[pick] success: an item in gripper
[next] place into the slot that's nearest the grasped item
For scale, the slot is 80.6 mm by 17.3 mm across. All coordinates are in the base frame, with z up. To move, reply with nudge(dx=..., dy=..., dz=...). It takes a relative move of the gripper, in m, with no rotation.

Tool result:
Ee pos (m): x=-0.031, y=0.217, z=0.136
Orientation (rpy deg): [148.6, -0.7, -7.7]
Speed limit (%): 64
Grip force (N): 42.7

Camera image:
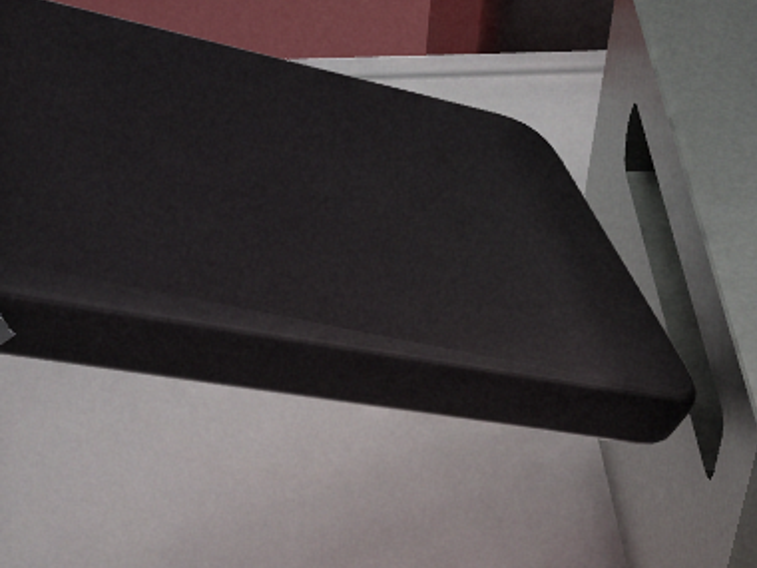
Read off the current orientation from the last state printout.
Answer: [148.6, -0.7, -7.7]
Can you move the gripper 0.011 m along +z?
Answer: nudge(dx=0.000, dy=0.000, dz=0.011)
